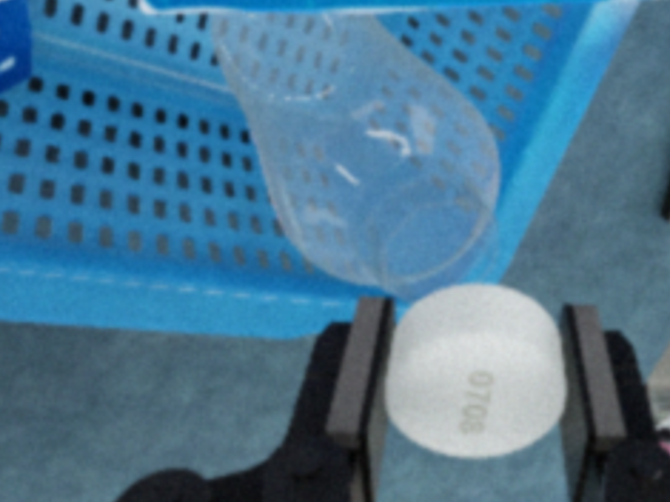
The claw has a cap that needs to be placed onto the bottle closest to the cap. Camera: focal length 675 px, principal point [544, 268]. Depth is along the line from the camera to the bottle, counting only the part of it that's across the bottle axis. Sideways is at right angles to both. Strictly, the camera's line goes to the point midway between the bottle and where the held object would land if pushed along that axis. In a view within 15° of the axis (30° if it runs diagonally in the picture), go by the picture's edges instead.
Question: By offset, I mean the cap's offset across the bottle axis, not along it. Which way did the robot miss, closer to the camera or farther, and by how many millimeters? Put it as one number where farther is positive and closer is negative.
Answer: +9.5 mm
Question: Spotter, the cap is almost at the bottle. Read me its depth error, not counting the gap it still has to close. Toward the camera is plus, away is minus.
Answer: -9.5 mm
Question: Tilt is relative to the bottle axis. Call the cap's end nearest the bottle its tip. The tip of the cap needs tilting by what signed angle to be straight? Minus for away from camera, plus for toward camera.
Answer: +10°
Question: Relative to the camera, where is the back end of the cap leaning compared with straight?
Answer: Toward the camera
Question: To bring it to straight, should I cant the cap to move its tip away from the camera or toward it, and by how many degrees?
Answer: Tip toward the camera, 10°
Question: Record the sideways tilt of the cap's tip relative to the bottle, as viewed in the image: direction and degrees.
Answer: Right, 22°
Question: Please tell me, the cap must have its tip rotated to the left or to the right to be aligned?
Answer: To the left.
